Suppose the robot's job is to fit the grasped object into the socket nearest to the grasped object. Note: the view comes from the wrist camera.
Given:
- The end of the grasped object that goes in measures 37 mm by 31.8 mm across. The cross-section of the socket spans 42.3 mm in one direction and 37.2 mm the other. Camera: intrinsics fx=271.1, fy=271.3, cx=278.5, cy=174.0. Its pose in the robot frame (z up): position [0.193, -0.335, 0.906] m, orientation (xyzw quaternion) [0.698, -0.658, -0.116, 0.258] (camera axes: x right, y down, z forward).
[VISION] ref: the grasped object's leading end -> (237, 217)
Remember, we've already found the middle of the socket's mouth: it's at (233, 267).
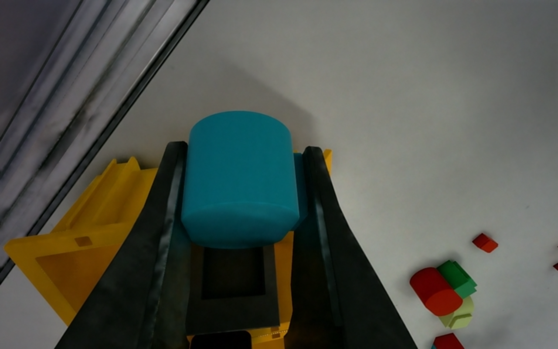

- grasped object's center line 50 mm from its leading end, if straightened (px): (244, 167)
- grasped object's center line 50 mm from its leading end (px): (242, 173)
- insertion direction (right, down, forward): [-0.18, 0.48, 0.86]
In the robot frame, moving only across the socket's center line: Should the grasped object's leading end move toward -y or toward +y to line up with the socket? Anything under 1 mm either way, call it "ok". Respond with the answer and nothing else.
ok
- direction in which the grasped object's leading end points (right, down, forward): [-0.17, 0.44, 0.88]
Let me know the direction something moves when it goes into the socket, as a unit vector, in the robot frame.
[-0.86, 0.00, -0.51]
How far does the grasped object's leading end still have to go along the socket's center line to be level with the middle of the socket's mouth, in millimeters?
Hard to tell from nearly end-on: roughly 48 to 69 mm. A look from the side would help.
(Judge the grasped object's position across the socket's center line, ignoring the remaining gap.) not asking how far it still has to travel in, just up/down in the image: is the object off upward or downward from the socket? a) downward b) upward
b
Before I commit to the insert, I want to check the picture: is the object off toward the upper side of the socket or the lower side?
It's off toward the upper side in the picture.
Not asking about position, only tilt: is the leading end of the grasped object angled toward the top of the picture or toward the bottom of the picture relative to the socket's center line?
up
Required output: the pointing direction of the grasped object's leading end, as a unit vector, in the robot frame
[-0.84, -0.02, -0.55]
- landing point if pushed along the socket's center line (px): (232, 248)
